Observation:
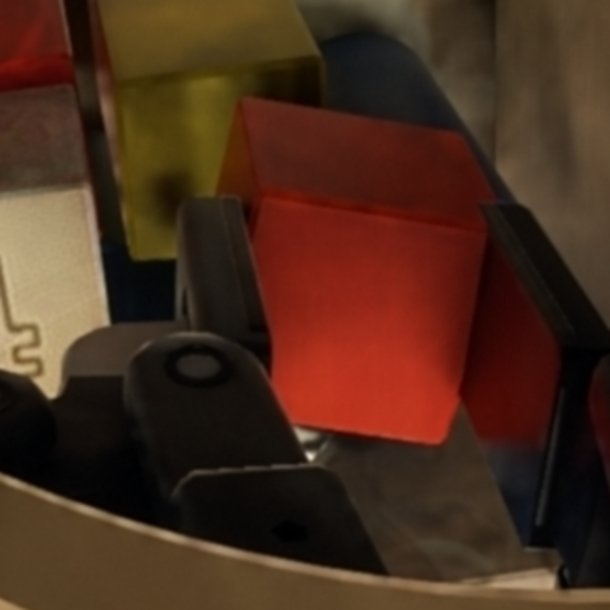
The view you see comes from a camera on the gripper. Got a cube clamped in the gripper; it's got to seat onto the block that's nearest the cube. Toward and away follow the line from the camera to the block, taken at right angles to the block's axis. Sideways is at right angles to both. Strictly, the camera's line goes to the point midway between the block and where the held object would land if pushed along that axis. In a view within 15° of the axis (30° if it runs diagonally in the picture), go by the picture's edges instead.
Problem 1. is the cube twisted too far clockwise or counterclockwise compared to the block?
clockwise

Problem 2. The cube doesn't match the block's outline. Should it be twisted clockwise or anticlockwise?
anticlockwise

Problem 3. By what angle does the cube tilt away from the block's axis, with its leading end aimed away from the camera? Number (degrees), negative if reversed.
+4

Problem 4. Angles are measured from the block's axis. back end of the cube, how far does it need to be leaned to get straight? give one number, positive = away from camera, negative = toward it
+4°

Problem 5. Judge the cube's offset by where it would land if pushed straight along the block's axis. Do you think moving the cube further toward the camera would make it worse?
No

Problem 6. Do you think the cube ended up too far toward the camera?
No

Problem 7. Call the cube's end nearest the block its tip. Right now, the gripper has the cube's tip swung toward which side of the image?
Right

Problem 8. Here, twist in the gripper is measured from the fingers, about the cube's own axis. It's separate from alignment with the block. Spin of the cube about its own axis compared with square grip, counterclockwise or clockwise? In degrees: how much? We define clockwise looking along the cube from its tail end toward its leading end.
clockwise, 9 degrees

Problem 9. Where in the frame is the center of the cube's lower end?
(323, 215)

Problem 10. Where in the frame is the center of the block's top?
(226, 165)

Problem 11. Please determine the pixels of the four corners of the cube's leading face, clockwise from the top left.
(237, 92), (465, 131), (403, 328), (189, 294)

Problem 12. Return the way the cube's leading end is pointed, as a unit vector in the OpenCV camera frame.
[-0.02, -0.46, 0.89]

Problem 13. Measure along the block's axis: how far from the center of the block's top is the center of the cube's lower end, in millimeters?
15 mm

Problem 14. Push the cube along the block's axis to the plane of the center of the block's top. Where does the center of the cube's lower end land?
(301, 162)
